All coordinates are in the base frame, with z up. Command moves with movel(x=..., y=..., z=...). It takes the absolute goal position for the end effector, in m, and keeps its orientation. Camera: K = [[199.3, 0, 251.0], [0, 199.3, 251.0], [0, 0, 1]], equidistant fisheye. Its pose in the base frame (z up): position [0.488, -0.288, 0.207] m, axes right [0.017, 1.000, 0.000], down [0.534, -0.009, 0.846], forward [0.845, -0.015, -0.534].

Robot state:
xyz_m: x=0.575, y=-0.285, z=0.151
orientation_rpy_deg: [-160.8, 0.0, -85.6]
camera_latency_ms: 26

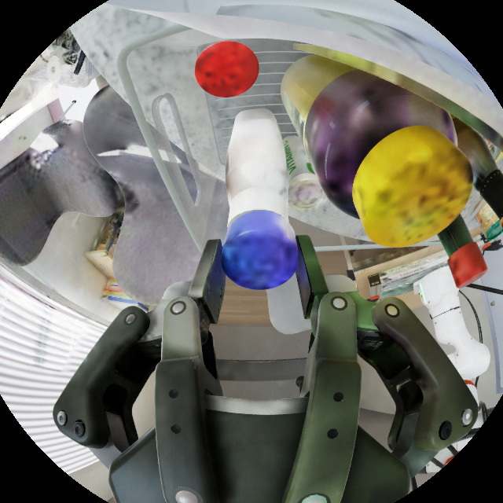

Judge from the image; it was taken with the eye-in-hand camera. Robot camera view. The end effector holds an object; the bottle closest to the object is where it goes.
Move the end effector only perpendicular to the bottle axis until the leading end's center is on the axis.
movel(x=0.575, y=-0.286, z=0.151)

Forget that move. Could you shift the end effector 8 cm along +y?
movel(x=0.575, y=-0.205, z=0.151)
